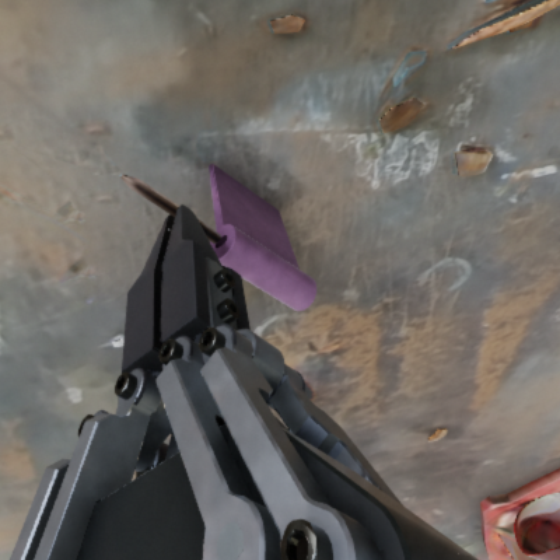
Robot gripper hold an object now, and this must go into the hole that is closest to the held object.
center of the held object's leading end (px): (218, 239)
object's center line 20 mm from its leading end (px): (178, 213)
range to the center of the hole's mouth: 18.1 cm
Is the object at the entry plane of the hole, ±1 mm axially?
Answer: yes
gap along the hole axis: 0 mm
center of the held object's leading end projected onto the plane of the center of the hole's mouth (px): (218, 239)
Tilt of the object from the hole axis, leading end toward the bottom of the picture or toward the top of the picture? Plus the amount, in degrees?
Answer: down, 0.9°
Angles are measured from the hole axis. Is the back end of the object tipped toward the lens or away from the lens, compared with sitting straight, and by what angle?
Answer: Toward the lens, 2.4°
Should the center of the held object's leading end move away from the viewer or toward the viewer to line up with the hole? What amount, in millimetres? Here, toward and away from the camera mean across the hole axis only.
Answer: toward, 2 mm
